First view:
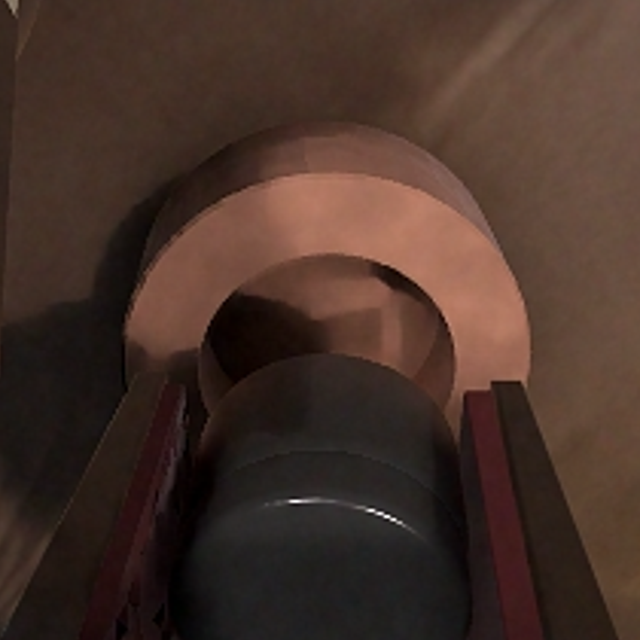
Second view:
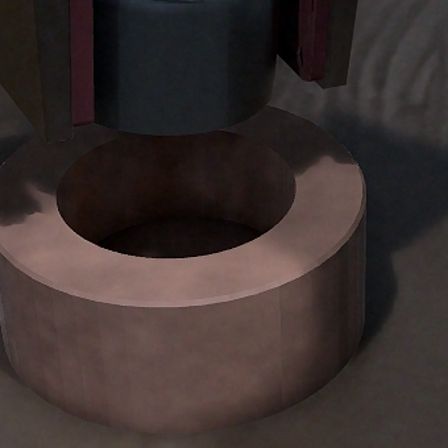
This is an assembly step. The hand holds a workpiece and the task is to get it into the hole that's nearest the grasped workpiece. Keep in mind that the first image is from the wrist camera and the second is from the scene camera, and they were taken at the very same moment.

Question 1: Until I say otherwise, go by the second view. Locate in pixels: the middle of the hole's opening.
(176, 189)

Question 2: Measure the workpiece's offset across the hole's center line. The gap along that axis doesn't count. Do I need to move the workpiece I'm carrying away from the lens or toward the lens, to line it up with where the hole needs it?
I need to move it toward the lens.

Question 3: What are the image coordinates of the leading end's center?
(161, 77)

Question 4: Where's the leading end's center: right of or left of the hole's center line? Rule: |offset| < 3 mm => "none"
none

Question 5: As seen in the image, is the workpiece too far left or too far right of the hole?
Too far left

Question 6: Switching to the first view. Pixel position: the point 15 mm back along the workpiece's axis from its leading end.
(323, 546)

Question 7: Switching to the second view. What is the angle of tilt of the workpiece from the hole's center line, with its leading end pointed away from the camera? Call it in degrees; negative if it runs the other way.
-1

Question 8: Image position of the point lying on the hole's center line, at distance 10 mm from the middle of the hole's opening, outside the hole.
(172, 128)

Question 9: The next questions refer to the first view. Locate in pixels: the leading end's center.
(328, 469)

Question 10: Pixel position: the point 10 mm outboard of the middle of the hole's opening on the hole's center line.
(331, 414)

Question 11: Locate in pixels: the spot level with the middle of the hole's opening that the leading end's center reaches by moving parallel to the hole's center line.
(322, 402)

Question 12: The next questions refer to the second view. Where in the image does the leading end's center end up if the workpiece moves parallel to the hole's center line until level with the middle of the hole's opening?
(168, 173)

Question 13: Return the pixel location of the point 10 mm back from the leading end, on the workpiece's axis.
(163, 12)

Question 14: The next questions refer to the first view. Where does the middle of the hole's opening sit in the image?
(327, 374)

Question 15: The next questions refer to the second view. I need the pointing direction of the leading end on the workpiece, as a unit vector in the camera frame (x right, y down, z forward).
[-0.10, 0.81, 0.57]

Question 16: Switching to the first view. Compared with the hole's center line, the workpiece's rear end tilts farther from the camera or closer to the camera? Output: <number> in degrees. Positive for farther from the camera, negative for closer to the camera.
-2

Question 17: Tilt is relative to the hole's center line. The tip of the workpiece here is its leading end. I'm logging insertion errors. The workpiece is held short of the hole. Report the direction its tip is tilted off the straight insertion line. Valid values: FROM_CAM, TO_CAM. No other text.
FROM_CAM

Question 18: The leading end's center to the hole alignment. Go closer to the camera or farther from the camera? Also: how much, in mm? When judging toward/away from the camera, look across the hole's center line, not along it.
4.2 mm closer

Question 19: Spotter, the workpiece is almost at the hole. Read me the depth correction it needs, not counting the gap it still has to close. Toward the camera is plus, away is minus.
+4.2 mm
